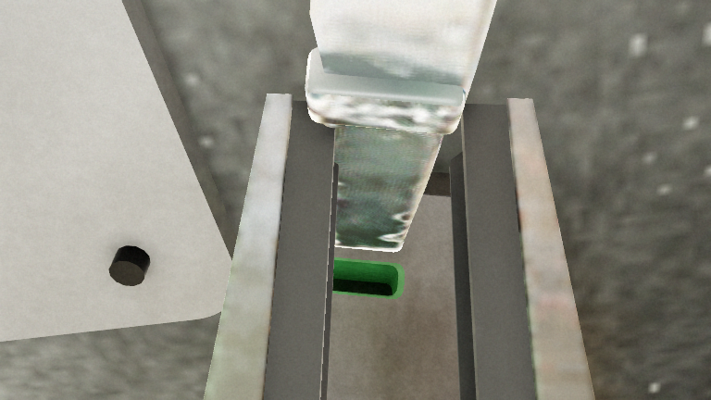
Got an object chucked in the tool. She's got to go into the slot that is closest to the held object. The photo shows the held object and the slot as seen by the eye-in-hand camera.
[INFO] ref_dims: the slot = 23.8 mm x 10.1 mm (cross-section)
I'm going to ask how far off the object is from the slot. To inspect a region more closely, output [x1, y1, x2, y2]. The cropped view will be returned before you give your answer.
[280, 150, 510, 380]
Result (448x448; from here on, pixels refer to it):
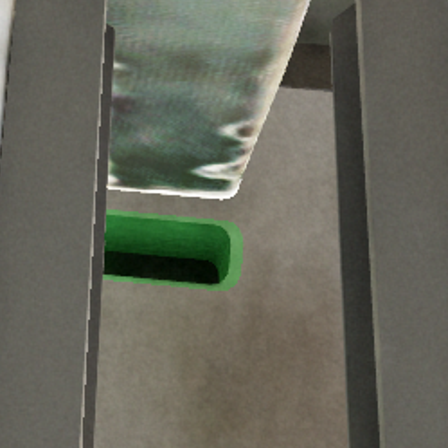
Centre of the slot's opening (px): [158, 249]
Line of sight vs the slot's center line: 11°
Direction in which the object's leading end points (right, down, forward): [-0.02, 0.29, 0.96]
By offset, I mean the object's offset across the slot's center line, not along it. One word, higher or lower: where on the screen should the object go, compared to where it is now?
lower
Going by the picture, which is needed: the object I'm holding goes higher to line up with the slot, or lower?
lower
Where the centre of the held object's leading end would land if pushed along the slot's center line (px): [164, 208]
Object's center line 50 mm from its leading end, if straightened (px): [177, 66]
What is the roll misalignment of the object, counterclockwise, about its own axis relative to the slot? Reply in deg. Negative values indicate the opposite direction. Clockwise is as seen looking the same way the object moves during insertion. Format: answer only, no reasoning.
1
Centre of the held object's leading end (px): [167, 171]
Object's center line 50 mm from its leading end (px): [181, 66]
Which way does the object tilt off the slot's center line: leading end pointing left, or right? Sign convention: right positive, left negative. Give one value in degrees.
-1
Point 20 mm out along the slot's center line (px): [160, 224]
